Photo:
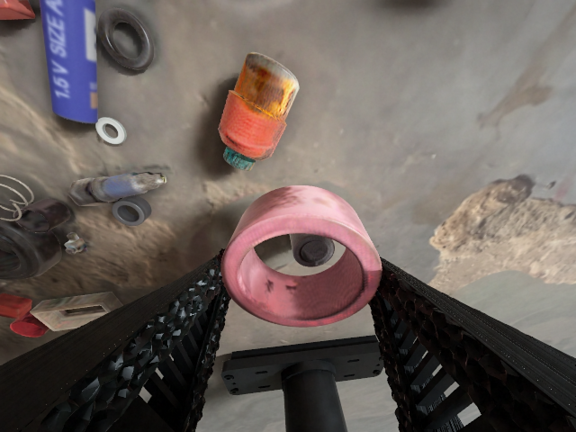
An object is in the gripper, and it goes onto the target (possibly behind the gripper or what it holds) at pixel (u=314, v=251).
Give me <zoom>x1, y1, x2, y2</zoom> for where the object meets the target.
<zoom>220, 130, 400, 310</zoom>
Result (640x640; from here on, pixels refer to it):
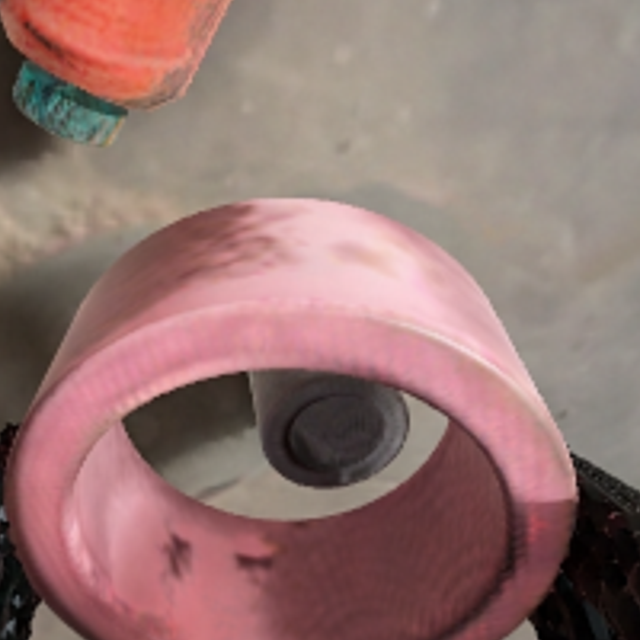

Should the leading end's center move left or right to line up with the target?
Right

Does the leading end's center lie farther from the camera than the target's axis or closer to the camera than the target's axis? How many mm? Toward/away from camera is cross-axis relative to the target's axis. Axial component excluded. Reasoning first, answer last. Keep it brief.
Leading end at [282, 400], target at [336, 435]
Gap along the axis ≈ 7.2 mm
Pushed straight on, it lands at [276, 374]
Its miss has a component of 74.1 px closer to the camera
Scale that way ≈ 4.44 px/mm
Offset = 74.1 / 4.44 = 16.7 mm
Answer: 16.7 mm closer

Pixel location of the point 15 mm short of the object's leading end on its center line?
[283, 467]
